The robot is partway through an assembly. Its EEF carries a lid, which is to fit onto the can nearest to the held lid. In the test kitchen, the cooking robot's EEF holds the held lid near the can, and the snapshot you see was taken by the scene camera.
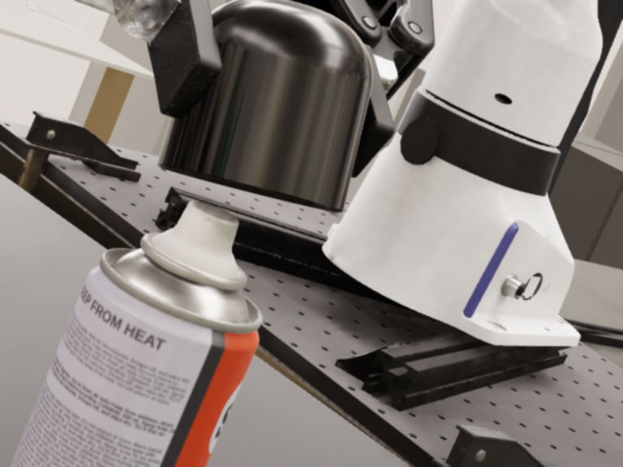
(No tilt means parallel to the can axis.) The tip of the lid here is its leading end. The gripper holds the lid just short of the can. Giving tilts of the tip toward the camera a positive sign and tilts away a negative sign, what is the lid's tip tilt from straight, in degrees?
+12°

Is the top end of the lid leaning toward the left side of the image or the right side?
Left side

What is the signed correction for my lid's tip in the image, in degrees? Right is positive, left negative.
-9°

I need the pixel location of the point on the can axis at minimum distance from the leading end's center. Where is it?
(229, 176)

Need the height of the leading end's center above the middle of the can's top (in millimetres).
10.9 mm

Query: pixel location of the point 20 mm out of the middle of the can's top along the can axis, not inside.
(241, 146)

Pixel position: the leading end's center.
(249, 189)

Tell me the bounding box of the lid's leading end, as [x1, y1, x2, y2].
[156, 166, 342, 213]

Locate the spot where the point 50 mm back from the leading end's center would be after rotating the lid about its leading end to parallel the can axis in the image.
(319, 24)

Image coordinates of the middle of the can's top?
(214, 210)

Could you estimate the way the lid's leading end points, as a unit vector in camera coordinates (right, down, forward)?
[-0.24, 0.97, -0.01]

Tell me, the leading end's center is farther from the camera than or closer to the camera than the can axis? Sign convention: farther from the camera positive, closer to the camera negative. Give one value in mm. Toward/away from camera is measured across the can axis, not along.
-7.7

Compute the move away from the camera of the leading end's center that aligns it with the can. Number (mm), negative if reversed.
7.7

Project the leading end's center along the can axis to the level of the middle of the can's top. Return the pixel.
(234, 225)
